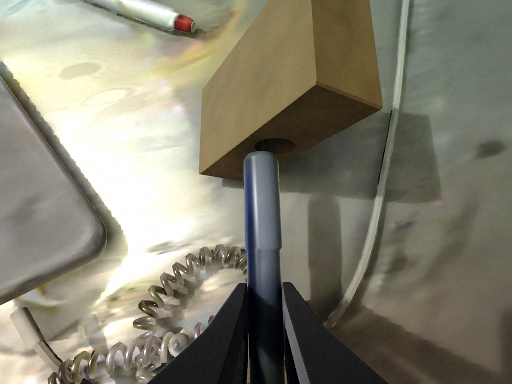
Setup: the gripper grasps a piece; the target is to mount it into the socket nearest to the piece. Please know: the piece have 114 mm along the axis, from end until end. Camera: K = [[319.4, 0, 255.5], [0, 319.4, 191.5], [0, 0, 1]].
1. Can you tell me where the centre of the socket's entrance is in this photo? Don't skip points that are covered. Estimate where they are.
x=275, y=146
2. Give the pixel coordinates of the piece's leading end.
x=260, y=154
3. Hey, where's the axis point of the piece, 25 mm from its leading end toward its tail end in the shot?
x=262, y=221
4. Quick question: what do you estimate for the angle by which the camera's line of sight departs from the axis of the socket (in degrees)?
66
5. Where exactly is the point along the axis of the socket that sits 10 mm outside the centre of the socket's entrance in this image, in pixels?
x=275, y=172
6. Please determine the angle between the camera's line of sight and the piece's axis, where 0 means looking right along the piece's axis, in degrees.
72
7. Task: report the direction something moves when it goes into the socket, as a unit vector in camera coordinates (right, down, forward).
[-0.01, -0.96, 0.27]
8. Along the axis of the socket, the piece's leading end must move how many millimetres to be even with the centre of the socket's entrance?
2.5 mm
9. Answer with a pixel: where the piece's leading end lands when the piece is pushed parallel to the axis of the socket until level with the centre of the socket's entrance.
x=260, y=148
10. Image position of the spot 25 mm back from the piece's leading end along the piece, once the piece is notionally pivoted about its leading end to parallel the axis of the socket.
x=261, y=220
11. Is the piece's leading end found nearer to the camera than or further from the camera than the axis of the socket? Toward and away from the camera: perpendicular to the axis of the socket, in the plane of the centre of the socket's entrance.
further
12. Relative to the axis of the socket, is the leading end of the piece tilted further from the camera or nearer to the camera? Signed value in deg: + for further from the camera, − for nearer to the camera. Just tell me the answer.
-4
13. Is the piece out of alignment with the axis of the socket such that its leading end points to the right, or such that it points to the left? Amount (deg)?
1° left
